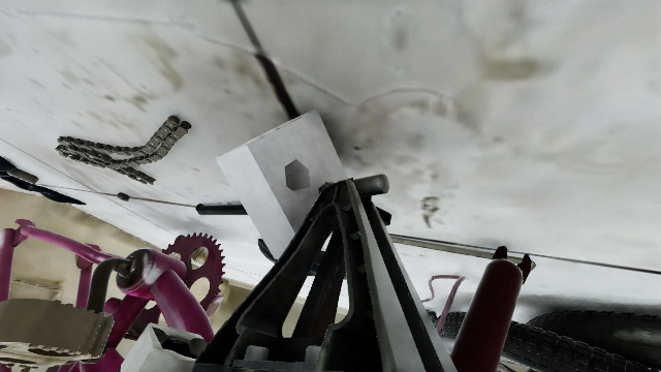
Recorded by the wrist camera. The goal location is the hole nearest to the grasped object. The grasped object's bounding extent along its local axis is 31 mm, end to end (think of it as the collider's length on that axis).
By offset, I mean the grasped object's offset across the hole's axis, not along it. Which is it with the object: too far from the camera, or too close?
Too far from the camera, 8 mm.
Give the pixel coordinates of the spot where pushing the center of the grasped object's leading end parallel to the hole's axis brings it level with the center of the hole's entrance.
(313, 196)
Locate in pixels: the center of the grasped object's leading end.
(324, 194)
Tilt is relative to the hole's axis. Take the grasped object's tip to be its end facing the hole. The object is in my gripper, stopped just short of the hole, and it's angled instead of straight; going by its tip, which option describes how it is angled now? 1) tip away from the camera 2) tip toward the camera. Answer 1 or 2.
2
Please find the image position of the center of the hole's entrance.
(298, 177)
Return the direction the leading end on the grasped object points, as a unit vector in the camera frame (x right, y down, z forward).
[-0.80, 0.17, 0.57]
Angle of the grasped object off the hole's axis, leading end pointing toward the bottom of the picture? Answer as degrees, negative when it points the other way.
1
